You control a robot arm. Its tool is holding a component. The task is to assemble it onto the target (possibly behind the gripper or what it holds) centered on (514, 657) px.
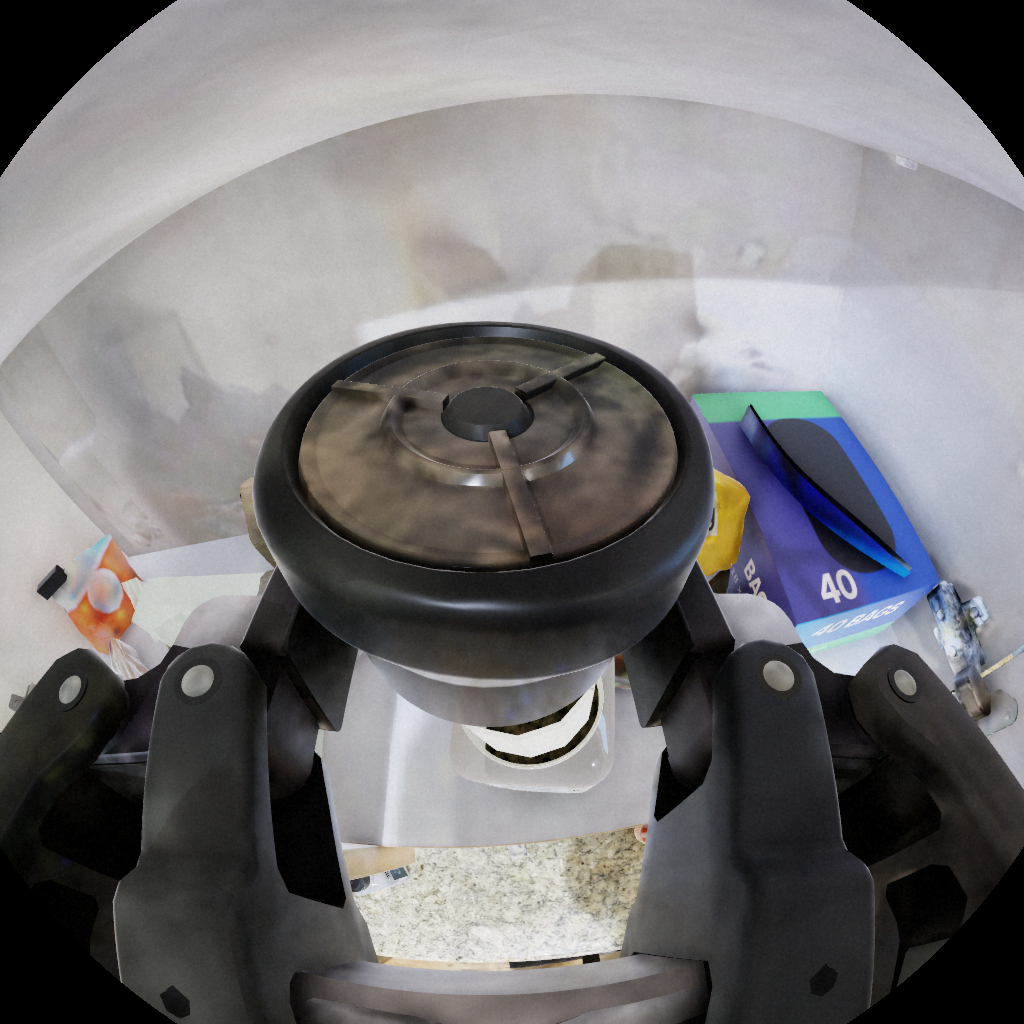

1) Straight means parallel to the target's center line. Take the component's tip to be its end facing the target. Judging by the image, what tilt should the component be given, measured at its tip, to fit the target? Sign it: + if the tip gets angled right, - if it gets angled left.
9°
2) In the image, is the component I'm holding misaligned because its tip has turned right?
No
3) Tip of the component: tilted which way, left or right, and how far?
9° to the left
